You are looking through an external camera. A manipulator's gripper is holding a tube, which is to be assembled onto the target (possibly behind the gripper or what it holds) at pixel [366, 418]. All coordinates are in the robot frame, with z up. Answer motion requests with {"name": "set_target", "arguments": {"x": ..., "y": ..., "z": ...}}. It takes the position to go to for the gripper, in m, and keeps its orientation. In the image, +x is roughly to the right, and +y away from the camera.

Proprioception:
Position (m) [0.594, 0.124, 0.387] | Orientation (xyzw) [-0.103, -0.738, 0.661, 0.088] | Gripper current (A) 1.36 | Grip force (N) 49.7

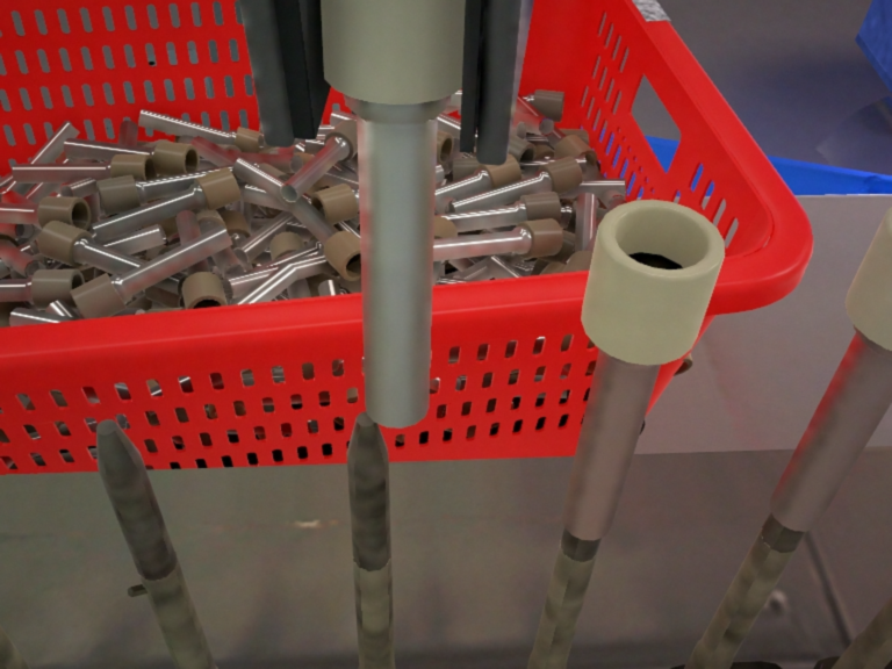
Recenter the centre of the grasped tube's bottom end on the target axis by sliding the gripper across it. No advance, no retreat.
{"name": "set_target", "arguments": {"x": 0.588, "y": 0.130, "z": 0.387}}

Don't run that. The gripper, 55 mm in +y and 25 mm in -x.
{"name": "set_target", "arguments": {"x": 0.569, "y": 0.179, "z": 0.387}}
